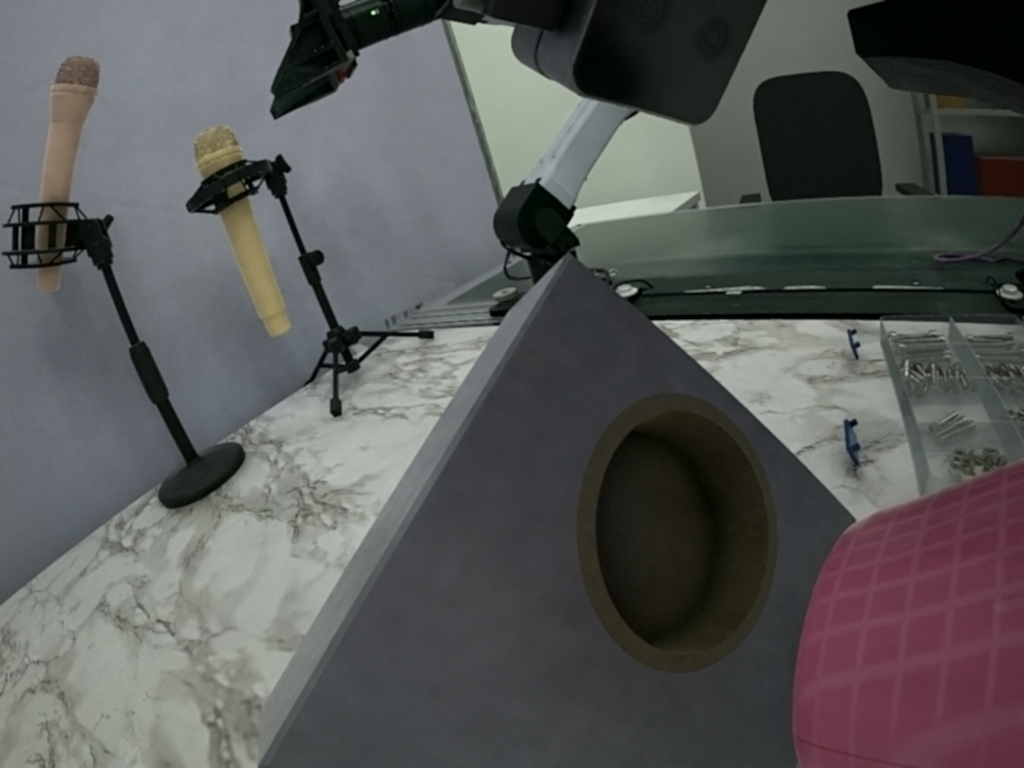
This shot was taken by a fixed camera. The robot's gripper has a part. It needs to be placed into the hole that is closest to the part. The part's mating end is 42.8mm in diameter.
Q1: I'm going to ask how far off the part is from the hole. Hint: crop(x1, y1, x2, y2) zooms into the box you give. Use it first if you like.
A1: crop(434, 178, 1024, 768)
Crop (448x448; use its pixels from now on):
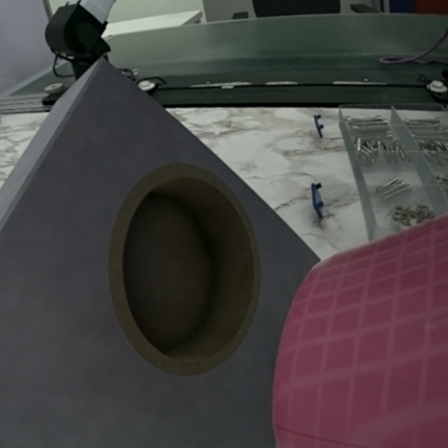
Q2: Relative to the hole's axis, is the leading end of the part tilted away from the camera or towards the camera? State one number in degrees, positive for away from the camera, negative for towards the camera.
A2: -1.3
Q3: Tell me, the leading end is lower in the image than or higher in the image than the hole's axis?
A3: Lower
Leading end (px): (320, 363)
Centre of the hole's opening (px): (199, 267)
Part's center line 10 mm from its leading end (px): (369, 363)
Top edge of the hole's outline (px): (198, 178)
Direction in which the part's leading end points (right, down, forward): [-0.45, 0.29, 0.85]
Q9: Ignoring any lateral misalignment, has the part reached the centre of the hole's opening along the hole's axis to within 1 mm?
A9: No
